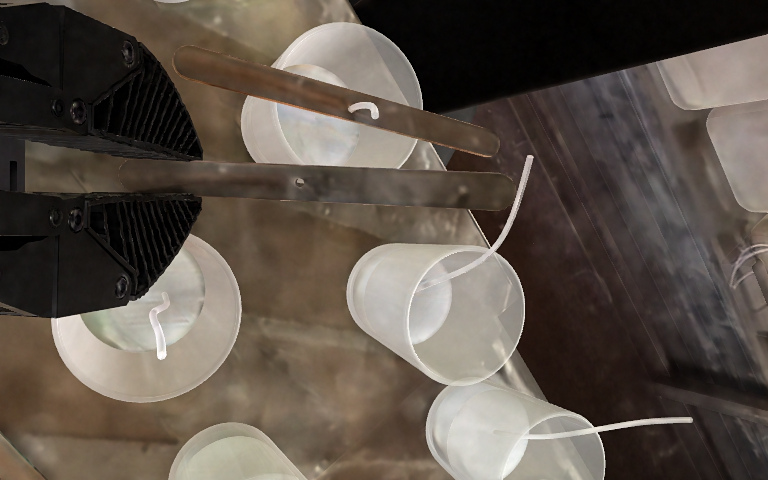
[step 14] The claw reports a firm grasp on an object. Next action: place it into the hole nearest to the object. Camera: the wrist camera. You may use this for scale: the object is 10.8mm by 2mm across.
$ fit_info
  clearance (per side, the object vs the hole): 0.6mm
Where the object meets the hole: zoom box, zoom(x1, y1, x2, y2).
zoom(0, 20, 320, 340)
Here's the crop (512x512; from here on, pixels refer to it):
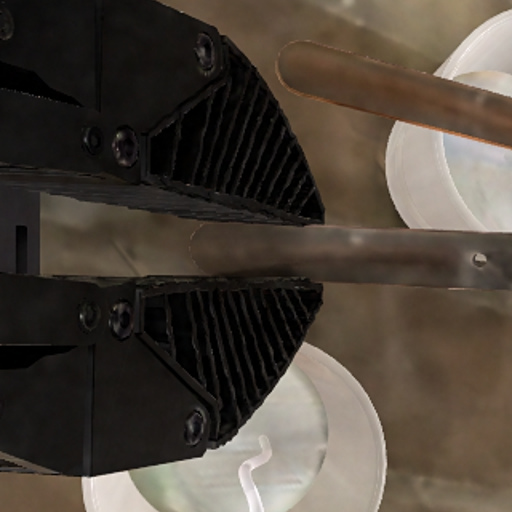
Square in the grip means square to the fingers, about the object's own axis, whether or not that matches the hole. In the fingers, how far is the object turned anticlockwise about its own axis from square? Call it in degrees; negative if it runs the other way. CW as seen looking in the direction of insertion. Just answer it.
+9
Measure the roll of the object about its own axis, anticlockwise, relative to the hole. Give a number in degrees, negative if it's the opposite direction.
+10
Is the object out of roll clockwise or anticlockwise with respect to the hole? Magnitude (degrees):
10° anticlockwise
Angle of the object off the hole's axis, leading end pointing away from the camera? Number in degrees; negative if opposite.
+1
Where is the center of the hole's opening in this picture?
(21, 256)
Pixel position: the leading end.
(191, 248)
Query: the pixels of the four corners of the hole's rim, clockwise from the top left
(15, 224), (27, 226), (27, 287), (15, 287)
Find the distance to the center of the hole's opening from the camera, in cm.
22.4 cm
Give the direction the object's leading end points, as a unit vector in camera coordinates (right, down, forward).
[-0.99, -0.05, 0.11]
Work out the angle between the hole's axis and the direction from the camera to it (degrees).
53
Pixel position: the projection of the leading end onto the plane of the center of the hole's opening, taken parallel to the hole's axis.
(22, 243)
